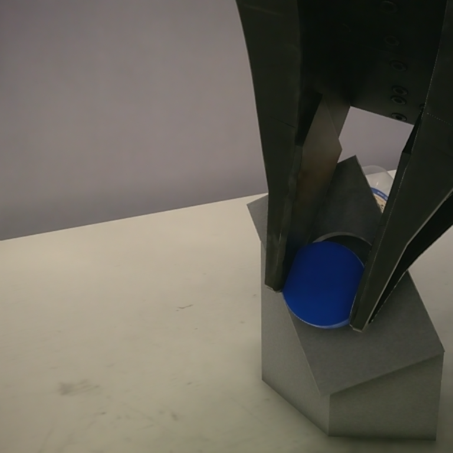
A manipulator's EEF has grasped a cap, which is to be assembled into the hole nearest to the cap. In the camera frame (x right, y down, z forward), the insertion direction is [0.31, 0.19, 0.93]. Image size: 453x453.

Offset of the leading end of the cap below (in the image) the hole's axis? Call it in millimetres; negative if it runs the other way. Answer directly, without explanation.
+6
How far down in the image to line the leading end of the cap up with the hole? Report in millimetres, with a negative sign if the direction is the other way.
-6
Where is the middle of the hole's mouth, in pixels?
(339, 273)
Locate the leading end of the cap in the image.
(327, 286)
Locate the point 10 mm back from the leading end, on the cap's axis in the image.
(323, 283)
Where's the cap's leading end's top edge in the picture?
(326, 245)
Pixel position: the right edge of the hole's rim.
(383, 272)
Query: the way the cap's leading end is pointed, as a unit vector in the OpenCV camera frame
[0.31, 0.21, 0.93]
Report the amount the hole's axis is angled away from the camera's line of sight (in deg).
10 degrees
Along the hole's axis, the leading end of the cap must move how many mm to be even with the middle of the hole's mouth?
Unclear from nearly end-on: about 5 to 30 mm. A look from the side would settle it.
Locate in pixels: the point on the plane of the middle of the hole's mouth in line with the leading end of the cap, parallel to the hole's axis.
(332, 289)
